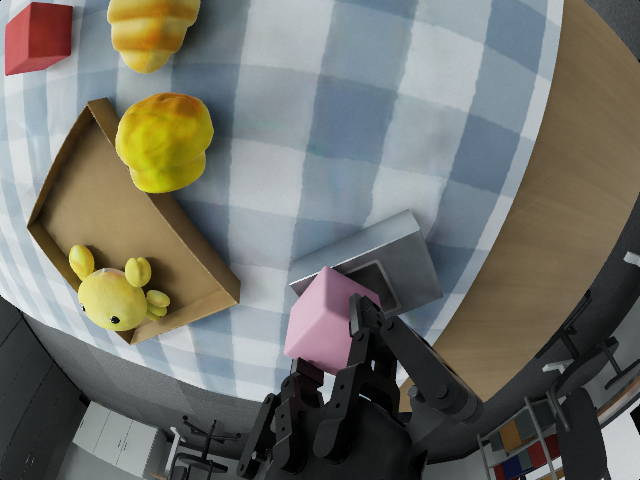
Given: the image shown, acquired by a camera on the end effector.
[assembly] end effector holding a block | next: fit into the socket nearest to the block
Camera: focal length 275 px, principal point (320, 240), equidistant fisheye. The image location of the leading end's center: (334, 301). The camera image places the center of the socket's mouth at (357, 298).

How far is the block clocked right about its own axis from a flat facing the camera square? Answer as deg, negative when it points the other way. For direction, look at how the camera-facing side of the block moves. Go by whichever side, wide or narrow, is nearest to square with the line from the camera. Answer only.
36

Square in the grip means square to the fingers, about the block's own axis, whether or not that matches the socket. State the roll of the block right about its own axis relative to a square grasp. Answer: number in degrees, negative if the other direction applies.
-10

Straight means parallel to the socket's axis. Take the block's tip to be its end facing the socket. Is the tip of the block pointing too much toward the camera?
No

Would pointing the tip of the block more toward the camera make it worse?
No

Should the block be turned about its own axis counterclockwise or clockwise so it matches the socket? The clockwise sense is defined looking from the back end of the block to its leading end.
Clockwise

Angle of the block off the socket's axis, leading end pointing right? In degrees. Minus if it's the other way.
-1

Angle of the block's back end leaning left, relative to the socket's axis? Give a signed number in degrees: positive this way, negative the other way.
-1

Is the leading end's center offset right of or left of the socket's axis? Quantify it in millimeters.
Left, 18.1 mm

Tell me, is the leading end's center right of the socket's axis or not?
No
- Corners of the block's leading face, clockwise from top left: (325, 263), (379, 294), (341, 333), (290, 308)
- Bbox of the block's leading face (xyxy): [290, 263, 379, 333]
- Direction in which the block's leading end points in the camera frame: [0.03, -0.42, 0.90]
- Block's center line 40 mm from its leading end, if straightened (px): (335, 343)
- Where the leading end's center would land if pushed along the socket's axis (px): (334, 298)
